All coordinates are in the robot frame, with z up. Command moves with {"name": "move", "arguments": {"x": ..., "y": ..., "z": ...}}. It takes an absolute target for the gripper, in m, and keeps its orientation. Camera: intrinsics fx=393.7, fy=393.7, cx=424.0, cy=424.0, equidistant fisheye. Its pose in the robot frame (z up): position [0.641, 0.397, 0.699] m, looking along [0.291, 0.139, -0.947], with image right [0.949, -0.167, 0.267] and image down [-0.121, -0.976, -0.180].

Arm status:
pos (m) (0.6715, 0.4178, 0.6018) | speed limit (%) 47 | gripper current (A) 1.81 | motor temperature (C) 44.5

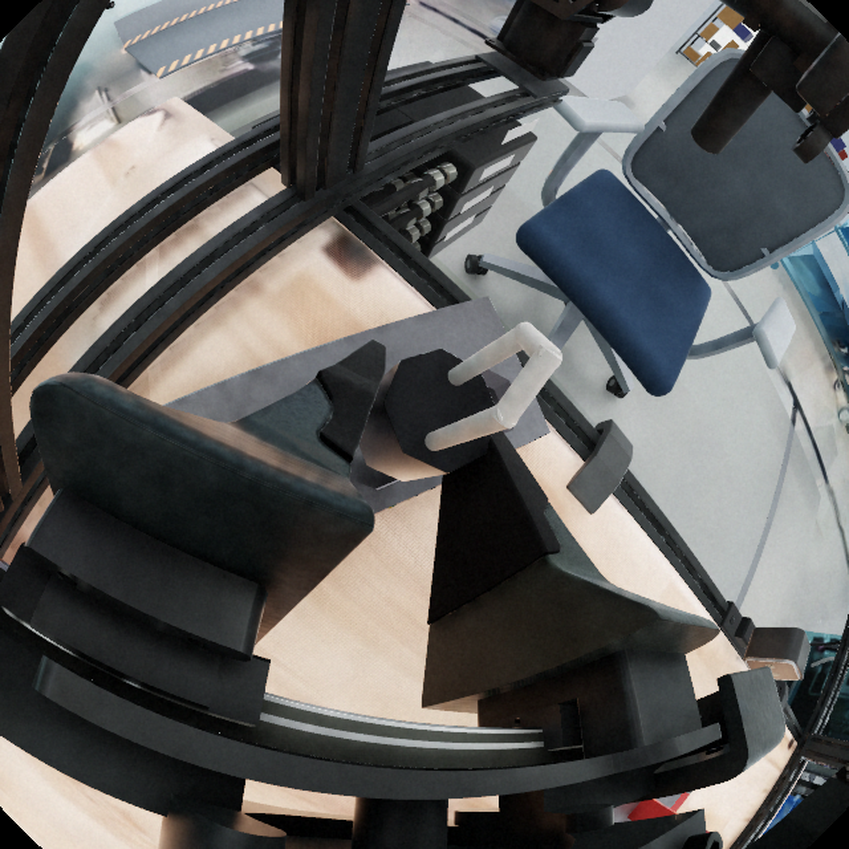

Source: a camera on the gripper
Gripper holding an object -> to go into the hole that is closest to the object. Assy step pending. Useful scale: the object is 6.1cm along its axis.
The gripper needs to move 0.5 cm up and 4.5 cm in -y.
{"name": "move", "arguments": {"x": 0.6715, "y": 0.3728, "z": 0.6068}}
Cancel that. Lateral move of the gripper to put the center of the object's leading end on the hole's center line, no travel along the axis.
{"name": "move", "arguments": {"x": 0.6696, "y": 0.4170, "z": 0.6018}}
